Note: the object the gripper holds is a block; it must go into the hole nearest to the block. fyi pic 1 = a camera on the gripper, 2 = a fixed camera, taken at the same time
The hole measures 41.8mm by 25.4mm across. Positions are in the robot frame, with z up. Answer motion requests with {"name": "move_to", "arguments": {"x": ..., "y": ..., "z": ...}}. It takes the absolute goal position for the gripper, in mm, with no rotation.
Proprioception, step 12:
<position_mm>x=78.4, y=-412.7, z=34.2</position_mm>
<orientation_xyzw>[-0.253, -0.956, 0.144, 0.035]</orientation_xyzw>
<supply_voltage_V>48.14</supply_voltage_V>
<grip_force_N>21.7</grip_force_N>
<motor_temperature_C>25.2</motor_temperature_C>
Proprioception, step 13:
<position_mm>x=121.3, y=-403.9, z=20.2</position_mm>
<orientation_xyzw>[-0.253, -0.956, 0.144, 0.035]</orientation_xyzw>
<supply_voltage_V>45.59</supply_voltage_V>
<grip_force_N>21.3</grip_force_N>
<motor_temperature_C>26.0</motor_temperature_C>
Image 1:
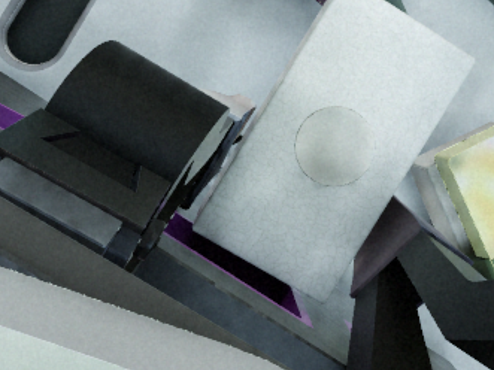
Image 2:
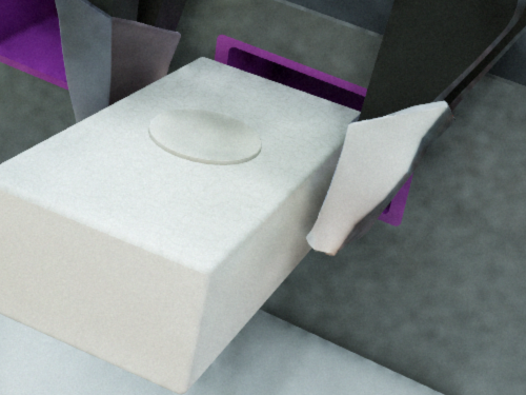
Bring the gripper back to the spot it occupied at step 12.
{"name": "move_to", "arguments": {"x": 78.4, "y": -412.7, "z": 34.2}}
